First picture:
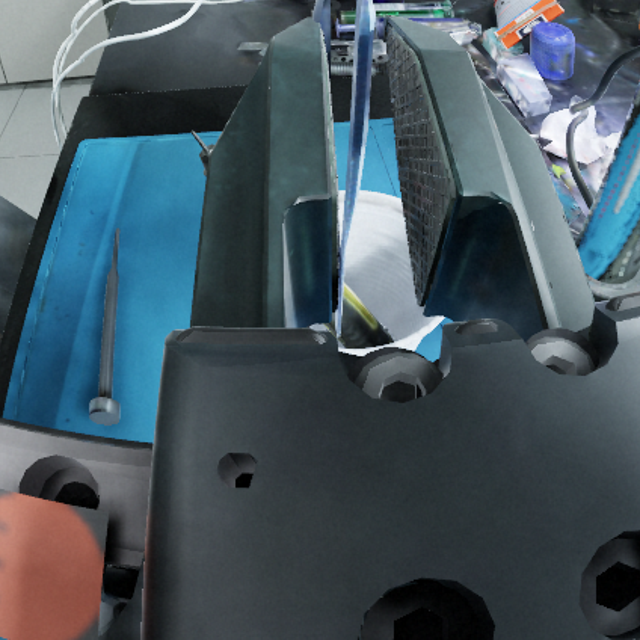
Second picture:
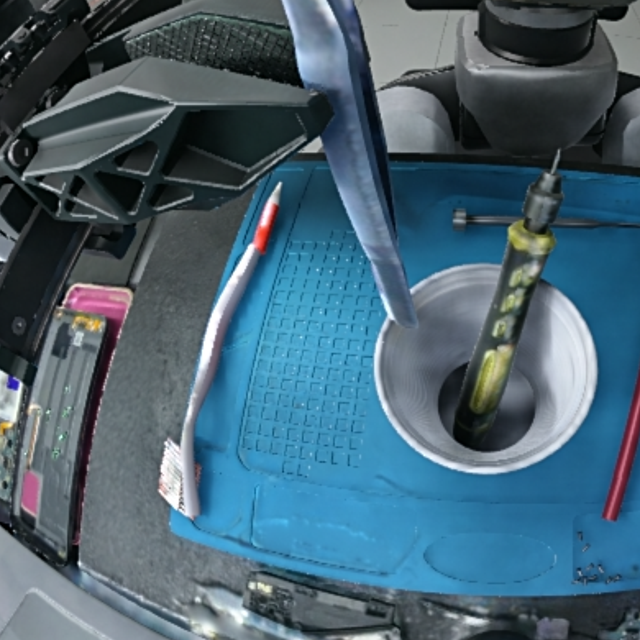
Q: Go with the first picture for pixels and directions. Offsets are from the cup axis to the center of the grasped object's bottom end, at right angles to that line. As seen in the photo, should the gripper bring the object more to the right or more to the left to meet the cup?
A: It should bring it more to the right.

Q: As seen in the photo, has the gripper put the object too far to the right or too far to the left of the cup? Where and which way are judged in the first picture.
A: It has put it too far to the left.

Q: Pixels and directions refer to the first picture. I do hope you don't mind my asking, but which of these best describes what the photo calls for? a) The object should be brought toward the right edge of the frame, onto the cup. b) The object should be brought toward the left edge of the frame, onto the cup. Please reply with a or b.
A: a

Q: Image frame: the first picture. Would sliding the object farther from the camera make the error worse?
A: No
